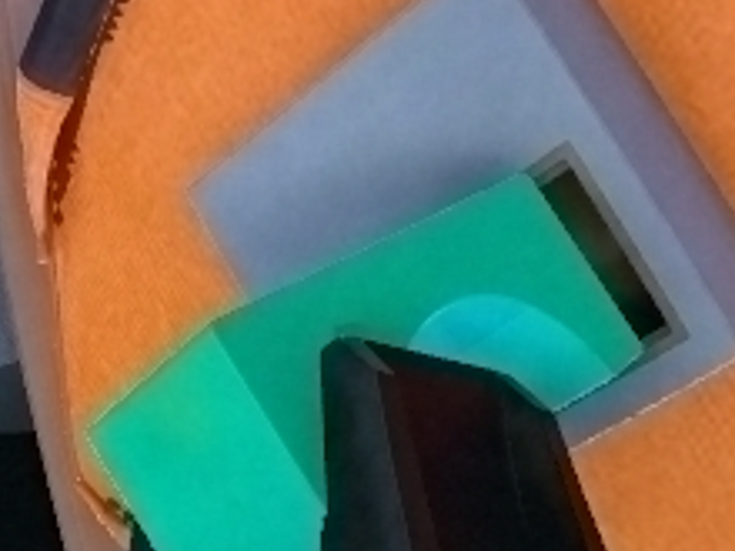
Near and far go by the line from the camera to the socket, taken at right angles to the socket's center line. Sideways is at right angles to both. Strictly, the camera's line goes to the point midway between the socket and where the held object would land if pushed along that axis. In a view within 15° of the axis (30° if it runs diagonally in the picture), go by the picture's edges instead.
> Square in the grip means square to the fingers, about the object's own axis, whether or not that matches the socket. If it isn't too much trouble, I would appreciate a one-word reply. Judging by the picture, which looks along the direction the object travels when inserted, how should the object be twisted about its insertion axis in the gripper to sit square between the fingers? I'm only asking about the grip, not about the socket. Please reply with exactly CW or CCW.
CW
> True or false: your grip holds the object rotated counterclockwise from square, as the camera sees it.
True
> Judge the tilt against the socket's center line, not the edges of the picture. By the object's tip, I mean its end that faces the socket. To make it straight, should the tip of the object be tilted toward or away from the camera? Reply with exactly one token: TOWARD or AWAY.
AWAY
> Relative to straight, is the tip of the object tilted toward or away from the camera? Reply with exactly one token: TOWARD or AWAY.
TOWARD
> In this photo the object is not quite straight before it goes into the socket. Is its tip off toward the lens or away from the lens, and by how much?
Toward the lens, 13°
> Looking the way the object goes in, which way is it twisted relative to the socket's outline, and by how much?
Counterclockwise, 2°
